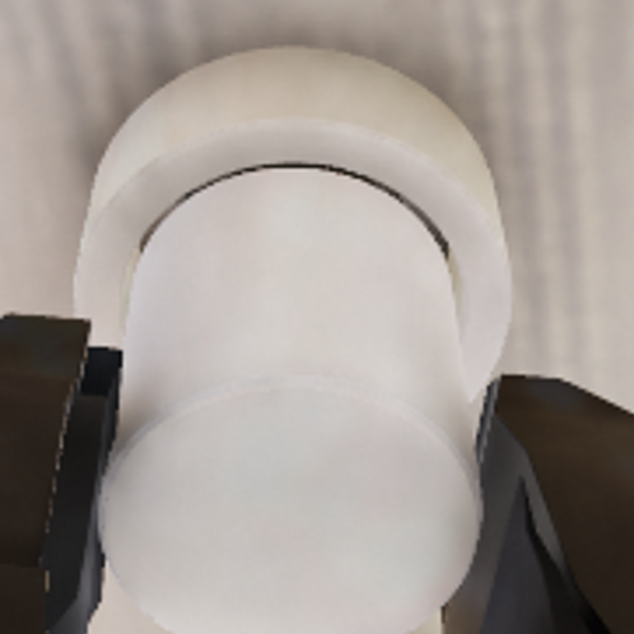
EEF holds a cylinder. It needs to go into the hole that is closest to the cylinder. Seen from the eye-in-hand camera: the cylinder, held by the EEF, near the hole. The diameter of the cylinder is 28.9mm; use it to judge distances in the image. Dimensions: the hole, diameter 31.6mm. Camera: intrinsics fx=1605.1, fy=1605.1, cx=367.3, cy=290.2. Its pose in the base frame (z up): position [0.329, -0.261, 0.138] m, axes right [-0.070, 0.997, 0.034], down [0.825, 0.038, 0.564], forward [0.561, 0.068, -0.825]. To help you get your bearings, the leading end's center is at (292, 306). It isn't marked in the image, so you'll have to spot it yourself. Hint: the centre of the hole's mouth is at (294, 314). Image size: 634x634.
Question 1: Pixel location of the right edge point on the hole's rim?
(465, 315)

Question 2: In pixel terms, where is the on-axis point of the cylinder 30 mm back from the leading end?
(291, 531)

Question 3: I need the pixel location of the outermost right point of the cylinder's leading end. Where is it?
(452, 307)

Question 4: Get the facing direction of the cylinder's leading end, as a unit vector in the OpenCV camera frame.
[-0.03, -0.55, 0.83]

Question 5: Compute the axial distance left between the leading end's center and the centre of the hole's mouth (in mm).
3.8 mm

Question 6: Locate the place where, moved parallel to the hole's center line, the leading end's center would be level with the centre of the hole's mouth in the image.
(293, 282)

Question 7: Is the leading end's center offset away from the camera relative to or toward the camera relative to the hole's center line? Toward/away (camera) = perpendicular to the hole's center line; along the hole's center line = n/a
Toward

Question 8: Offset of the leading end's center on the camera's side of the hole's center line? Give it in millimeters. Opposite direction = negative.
3.5

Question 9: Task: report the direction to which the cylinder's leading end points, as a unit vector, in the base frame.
[0.01, 0.00, -1.00]

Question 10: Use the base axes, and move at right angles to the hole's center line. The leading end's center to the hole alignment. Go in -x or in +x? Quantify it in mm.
+x, 3.5 mm

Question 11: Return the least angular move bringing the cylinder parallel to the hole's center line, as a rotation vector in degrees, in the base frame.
[0, 1, 0]

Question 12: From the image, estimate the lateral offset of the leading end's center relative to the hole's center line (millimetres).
3.5 mm
